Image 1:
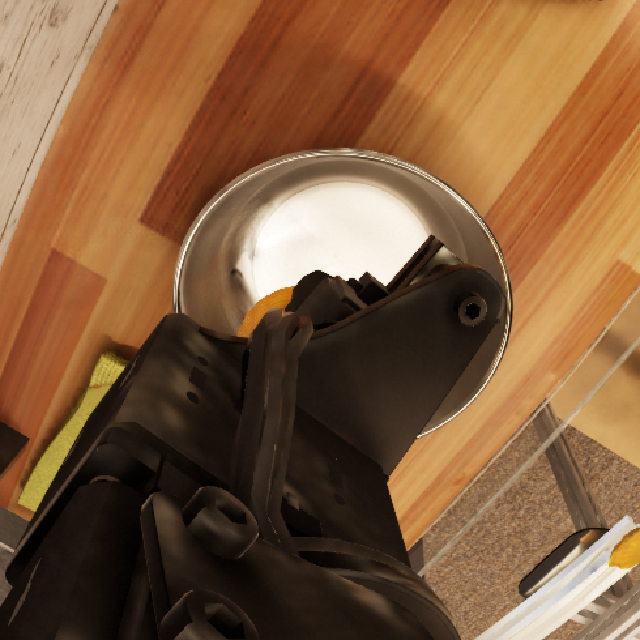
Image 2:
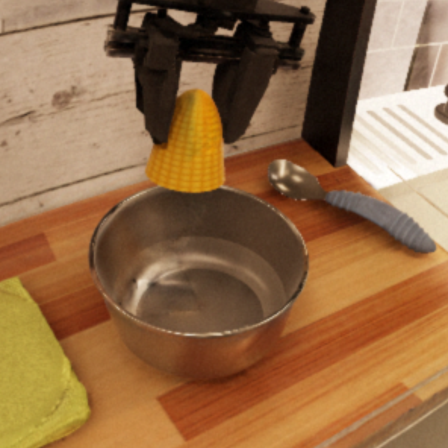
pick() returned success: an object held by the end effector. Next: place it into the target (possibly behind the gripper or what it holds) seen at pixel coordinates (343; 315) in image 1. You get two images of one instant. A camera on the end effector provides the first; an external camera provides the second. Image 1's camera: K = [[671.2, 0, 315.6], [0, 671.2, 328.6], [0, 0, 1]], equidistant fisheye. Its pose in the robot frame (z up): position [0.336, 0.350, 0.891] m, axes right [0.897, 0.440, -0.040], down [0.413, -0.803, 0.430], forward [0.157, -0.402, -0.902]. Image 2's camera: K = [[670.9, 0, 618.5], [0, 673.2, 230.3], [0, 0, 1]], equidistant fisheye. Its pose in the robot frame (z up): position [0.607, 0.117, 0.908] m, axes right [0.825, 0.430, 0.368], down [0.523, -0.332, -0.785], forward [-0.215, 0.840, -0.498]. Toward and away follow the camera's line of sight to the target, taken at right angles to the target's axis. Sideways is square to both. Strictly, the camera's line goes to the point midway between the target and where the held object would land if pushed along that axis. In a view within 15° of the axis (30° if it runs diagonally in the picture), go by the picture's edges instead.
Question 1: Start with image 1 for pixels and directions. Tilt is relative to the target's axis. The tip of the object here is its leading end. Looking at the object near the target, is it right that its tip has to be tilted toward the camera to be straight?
Yes
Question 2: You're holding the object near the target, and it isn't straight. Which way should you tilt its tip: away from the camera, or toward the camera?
toward
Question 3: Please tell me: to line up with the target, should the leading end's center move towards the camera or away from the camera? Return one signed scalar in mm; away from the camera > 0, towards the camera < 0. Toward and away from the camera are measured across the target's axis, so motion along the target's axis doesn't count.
4
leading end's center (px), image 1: (304, 353)
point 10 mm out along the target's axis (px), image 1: (343, 328)
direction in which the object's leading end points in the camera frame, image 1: [0.05, -0.23, 0.97]
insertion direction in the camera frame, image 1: [0.04, -0.43, 0.90]
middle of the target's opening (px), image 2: (198, 248)
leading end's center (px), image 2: (185, 174)
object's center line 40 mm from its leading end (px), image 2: (197, 93)
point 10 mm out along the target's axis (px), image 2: (198, 232)
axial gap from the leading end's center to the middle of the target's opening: 37 mm
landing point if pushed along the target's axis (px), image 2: (184, 236)
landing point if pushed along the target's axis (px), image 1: (310, 303)
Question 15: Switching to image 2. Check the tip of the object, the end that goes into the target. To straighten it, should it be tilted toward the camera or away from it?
Away from it
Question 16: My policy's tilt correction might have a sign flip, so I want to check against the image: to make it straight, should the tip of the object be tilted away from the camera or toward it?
The tip should be tilted away from the camera.
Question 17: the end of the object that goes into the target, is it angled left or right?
left
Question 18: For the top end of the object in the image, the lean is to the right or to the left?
right
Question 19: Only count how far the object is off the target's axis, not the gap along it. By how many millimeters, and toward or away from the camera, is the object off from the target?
10 mm away from the camera.
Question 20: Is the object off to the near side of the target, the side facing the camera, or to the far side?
far
